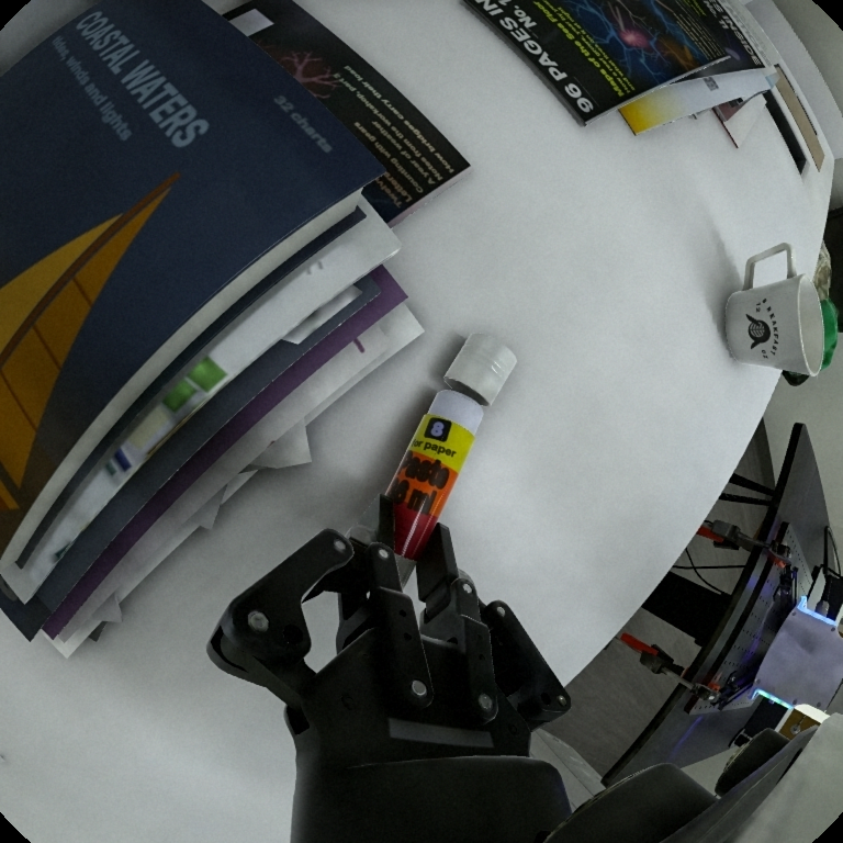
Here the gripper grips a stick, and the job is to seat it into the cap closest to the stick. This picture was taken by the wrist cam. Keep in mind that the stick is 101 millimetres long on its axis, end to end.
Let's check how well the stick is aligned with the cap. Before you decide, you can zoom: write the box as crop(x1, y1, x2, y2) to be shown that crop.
crop(320, 330, 610, 620)
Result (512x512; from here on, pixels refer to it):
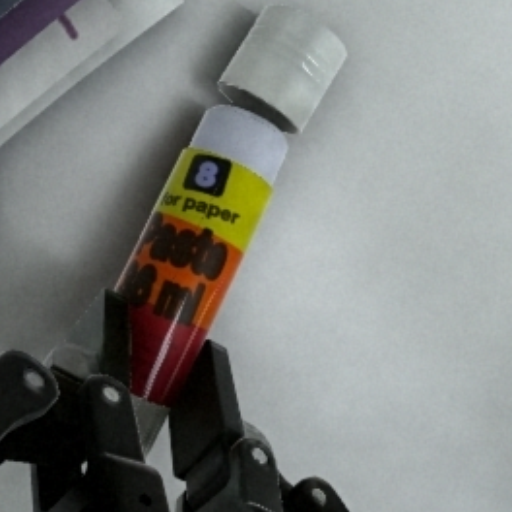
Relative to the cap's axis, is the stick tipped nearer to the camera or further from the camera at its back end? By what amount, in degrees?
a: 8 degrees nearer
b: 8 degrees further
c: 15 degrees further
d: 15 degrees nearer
a
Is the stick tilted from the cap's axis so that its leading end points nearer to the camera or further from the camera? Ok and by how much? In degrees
8 degrees further
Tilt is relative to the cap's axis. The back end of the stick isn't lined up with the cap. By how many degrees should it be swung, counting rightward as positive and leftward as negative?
-6°
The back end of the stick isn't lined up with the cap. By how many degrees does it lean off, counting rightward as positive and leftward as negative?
+6°
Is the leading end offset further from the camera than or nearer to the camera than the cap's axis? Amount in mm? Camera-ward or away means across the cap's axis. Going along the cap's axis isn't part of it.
Can't tell exactly from this view: somewhere between 6.0 mm nearer and 6.0 mm further. I'd look again from closer, or from another side.
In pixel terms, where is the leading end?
(249,124)
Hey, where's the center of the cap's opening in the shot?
(258,109)
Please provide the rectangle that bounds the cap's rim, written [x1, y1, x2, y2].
[219, 83, 296, 134]
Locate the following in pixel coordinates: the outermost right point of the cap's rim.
(296,133)
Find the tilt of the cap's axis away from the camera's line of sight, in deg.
78
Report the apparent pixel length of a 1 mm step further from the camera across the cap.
0.7
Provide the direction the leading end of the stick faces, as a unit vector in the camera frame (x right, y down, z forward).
[0.43, -0.88, 0.22]
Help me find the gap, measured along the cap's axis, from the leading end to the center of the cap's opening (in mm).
5.3
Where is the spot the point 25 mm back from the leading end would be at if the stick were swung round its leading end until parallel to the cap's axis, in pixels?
(205,196)
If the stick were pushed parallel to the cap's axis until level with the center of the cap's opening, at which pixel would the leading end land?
(258,109)
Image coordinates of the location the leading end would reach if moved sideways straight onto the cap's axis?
(249,124)
